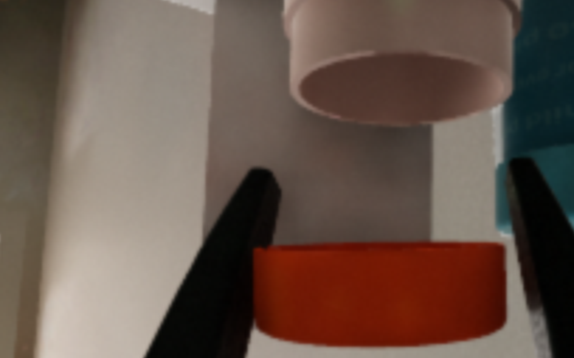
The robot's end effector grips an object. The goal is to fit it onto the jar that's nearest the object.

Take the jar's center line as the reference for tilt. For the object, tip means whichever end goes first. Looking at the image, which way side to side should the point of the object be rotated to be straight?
Right

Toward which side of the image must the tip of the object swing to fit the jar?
Right

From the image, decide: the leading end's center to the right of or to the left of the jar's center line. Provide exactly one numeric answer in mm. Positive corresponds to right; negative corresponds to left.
-4.4

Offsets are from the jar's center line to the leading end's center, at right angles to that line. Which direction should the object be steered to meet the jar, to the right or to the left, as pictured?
It should be steered to the right.

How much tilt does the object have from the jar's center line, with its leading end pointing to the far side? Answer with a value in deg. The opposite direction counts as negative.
-7

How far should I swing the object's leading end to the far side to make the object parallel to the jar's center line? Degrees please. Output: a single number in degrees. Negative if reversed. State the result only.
7
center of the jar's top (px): (399, 94)
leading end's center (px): (378, 245)
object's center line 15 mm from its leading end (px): (379, 312)
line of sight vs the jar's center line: 71 degrees
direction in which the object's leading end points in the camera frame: [-0.02, -1.00, 0.00]
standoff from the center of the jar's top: 34.9 mm
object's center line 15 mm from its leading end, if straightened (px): (377, 313)
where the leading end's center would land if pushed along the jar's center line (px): (380, 93)
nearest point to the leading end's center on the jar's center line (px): (397, 245)
